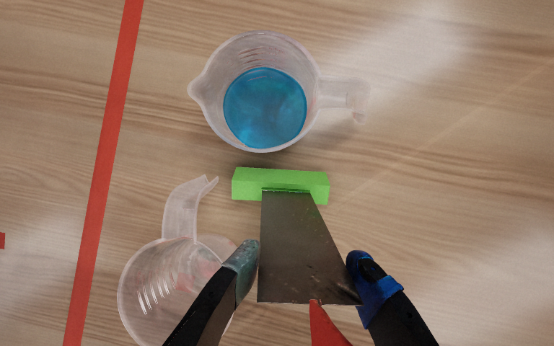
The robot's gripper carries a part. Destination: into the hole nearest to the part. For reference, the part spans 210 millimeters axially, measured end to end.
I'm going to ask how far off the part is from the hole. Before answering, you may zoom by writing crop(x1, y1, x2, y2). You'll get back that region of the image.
crop(170, 126, 390, 346)
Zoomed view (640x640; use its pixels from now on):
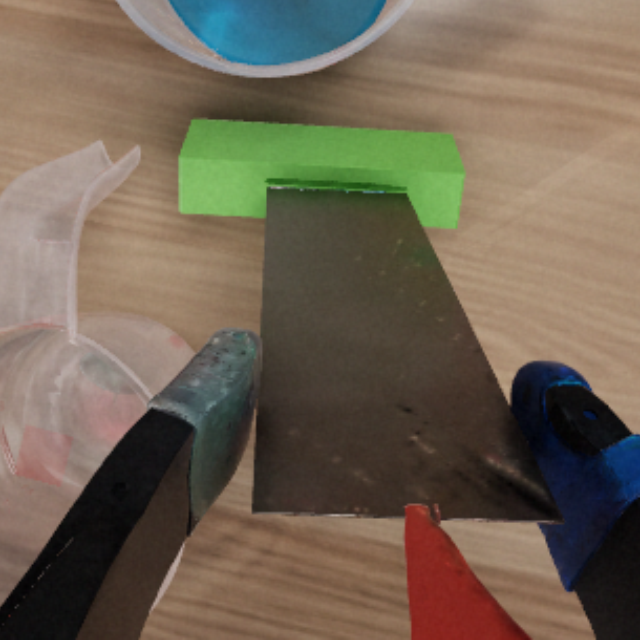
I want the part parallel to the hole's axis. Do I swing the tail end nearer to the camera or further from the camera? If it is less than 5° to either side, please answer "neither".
further
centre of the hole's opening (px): (336,184)
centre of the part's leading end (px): (336,189)
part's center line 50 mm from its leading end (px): (354,248)
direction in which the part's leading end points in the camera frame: [-0.06, -0.24, 0.97]
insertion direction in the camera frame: [0.01, -0.42, 0.91]
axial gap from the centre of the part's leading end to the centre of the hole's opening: 2.9 mm
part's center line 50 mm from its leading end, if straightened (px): (339,281)
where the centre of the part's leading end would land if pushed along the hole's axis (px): (336,185)
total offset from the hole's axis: 0.4 mm
